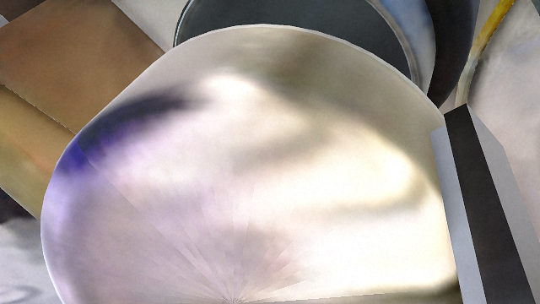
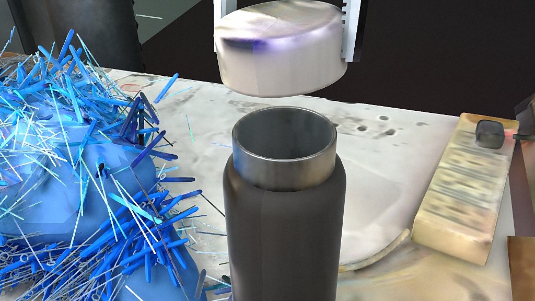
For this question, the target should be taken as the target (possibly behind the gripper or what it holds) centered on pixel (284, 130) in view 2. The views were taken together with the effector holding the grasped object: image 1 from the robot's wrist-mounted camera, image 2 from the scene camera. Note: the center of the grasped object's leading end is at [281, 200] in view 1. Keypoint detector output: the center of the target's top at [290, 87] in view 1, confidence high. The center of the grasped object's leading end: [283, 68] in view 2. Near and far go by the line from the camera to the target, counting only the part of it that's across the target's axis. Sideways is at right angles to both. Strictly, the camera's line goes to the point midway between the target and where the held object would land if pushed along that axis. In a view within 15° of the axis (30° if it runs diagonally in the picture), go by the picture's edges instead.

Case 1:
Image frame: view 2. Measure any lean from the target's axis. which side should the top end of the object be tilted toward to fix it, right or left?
right

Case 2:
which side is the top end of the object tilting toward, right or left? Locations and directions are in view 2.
left

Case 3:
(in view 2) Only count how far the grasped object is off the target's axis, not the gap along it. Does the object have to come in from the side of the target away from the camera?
Yes

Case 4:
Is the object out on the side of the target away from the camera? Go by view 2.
Yes
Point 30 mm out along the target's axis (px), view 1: [242, 164]
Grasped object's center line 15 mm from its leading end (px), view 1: [258, 251]
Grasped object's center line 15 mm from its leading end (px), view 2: [280, 41]
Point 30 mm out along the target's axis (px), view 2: [284, 82]
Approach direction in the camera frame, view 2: [0.02, 0.83, 0.56]
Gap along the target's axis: 33.5 mm
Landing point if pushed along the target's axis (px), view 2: [283, 121]
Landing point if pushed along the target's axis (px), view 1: [327, 107]
